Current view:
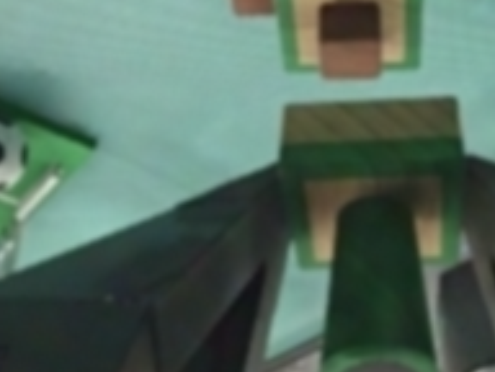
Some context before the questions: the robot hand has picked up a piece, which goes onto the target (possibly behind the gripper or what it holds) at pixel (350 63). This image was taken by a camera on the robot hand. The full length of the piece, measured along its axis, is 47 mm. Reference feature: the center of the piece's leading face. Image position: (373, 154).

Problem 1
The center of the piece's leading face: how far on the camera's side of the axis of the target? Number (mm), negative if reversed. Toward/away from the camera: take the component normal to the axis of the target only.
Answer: 0

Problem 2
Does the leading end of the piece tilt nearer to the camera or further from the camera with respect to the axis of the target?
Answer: Further

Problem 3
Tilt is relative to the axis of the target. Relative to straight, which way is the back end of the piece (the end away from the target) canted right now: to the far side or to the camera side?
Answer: Camera side

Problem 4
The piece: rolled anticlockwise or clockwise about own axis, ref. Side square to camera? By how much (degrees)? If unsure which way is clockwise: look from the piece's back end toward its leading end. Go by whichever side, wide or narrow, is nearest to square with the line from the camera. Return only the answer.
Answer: 2 degrees anticlockwise

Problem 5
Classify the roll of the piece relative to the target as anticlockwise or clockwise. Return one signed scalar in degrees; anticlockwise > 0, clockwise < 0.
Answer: 2

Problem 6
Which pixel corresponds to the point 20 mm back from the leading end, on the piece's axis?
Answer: (375, 239)

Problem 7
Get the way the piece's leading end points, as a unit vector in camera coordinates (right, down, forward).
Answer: [0.00, -0.75, 0.66]

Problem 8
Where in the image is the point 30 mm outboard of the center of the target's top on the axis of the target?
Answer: (351, 180)

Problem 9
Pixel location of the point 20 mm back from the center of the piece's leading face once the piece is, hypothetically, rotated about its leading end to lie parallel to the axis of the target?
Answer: (376, 244)

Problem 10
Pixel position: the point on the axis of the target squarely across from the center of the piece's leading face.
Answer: (351, 156)
